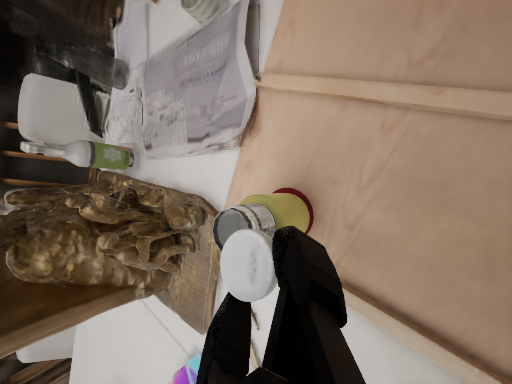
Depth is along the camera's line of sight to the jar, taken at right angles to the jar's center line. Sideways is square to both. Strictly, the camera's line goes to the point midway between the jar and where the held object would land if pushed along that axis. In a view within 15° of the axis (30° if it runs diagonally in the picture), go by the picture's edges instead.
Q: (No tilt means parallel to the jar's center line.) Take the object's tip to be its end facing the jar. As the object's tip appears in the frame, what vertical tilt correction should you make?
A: Tip tilted up
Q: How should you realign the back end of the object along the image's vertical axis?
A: Tilt it down
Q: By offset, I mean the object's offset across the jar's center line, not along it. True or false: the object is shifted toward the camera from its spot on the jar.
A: True
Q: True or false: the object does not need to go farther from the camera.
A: False
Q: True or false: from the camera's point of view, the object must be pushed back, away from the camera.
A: True
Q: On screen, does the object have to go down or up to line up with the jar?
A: Up
